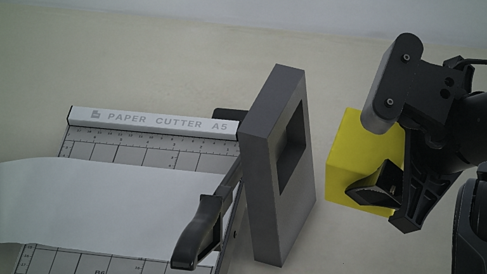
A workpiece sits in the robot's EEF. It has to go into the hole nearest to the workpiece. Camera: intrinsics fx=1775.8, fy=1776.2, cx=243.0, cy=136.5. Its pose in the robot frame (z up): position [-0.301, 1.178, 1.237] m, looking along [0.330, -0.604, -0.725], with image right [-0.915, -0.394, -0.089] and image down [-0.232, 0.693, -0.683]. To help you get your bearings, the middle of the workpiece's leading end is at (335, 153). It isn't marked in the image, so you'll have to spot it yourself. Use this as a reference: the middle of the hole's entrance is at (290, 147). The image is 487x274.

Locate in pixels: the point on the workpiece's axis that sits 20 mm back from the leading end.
(357, 159)
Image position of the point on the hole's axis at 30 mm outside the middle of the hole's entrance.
(323, 155)
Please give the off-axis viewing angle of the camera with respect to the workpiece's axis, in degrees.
82
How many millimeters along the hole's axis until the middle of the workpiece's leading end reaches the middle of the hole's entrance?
40.9 mm
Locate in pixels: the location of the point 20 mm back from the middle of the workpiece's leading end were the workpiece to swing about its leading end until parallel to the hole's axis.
(356, 158)
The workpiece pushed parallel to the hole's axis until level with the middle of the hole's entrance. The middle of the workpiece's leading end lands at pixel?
(290, 142)
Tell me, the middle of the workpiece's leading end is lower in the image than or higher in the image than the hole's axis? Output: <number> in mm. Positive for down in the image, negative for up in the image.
-4.4
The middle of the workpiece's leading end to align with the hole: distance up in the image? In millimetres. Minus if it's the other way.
-4.4
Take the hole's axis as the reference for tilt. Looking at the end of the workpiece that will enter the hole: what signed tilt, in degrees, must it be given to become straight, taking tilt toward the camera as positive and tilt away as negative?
-8°
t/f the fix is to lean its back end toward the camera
true
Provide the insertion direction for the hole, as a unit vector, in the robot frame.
[1.00, 0.00, 0.00]
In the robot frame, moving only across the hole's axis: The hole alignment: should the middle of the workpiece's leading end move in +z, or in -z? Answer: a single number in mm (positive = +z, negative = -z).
-5.9
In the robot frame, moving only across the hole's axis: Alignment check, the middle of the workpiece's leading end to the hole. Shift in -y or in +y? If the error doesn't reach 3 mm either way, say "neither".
neither
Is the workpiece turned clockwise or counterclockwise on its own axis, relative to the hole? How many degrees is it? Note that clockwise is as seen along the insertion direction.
8° counterclockwise
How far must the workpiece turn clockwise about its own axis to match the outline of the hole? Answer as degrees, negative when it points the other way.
+8
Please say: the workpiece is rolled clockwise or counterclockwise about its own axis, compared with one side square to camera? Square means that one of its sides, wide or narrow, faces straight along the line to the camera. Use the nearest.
Clockwise
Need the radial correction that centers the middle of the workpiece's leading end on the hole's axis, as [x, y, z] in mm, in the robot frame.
[0.0, 0.9, -5.9]
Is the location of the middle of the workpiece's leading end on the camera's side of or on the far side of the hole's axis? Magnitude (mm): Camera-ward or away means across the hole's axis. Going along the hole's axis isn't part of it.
Unclear from this view: probably between 13.0 mm to the camera's side and 0.0 mm. A closer look or another angle would help.
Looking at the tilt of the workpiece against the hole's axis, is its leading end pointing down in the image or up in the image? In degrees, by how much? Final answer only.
1° up
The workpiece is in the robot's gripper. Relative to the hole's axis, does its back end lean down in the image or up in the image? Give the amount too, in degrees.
1° down
